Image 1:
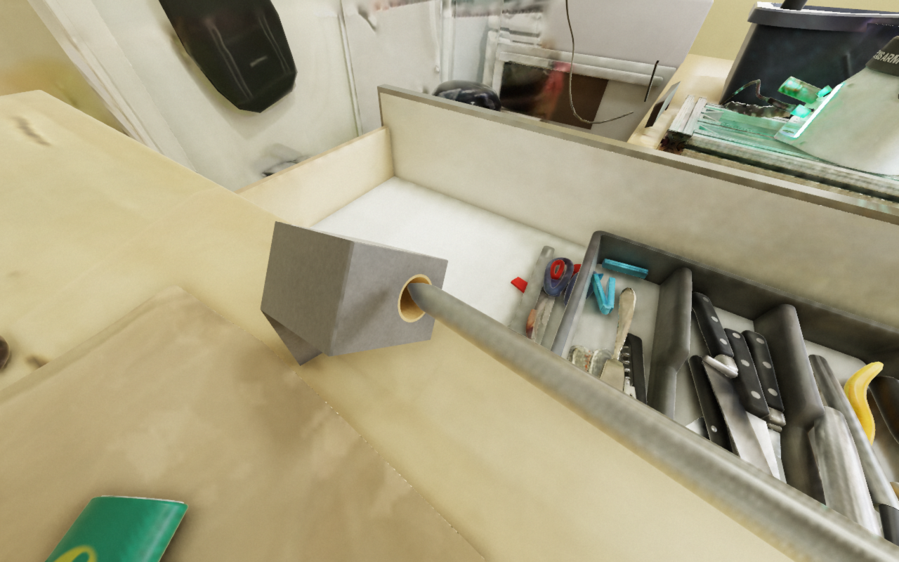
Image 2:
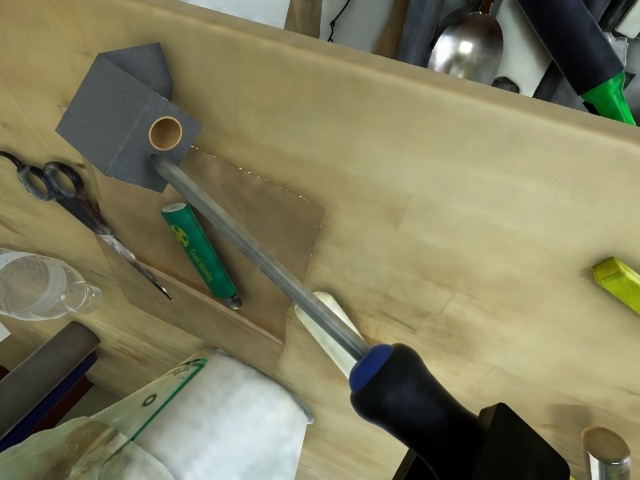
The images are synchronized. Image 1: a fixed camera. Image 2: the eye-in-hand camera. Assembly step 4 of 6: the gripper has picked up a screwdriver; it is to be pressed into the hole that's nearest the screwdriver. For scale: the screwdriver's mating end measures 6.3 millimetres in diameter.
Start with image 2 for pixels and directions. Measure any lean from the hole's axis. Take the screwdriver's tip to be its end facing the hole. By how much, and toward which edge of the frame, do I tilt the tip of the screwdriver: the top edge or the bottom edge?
5° toward the bottom edge
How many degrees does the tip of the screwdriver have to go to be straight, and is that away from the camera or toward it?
8°, away from the camera
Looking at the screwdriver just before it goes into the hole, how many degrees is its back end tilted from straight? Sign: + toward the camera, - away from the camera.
-8°
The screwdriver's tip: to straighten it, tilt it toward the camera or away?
Away, by 8°.
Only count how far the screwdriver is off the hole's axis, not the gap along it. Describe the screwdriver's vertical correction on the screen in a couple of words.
Move it up
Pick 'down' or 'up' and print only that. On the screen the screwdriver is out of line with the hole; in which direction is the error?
down
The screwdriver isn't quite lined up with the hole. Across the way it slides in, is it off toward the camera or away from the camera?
toward
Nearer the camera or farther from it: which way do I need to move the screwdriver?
Farther from it.
